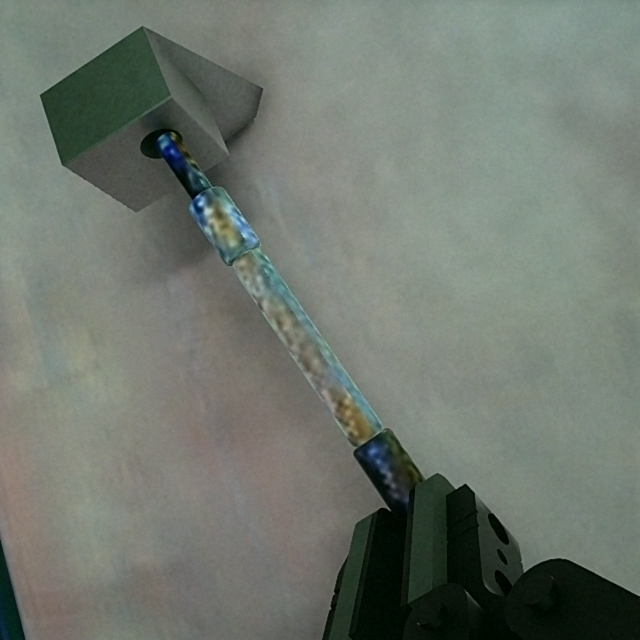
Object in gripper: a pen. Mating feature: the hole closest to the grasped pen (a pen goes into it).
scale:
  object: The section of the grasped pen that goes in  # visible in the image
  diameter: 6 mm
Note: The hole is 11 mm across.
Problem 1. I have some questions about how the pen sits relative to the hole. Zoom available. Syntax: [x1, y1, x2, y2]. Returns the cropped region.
[70, 60, 260, 250]
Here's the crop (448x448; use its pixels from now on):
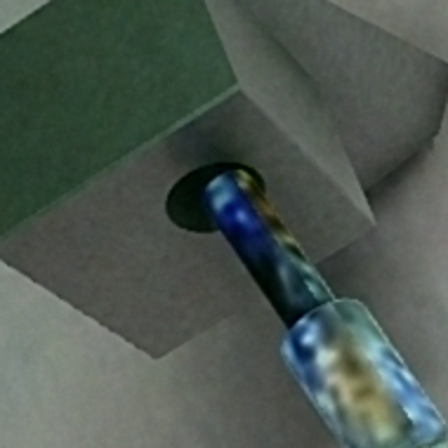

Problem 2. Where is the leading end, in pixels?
(222, 184)

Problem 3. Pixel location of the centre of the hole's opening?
(216, 198)

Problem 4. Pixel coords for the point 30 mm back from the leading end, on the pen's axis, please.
(374, 407)

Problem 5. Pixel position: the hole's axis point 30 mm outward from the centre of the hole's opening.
(304, 423)

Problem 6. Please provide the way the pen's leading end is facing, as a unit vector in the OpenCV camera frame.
[-0.56, -0.81, 0.15]

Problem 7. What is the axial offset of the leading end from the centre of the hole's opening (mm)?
1.1 mm

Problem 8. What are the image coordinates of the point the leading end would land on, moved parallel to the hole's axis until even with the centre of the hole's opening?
(219, 176)

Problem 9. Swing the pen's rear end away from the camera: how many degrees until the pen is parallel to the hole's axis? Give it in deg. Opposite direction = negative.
-9

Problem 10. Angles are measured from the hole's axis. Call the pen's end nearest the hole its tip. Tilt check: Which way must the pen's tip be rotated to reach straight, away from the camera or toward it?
The tip must be rotated 9° away from the camera.

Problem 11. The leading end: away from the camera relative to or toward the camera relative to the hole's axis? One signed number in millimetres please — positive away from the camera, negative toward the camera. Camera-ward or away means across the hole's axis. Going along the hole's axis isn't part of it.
-3.2

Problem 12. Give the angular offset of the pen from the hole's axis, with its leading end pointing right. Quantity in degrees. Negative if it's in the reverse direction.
-12

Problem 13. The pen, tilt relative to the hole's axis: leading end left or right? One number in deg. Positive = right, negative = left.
-12
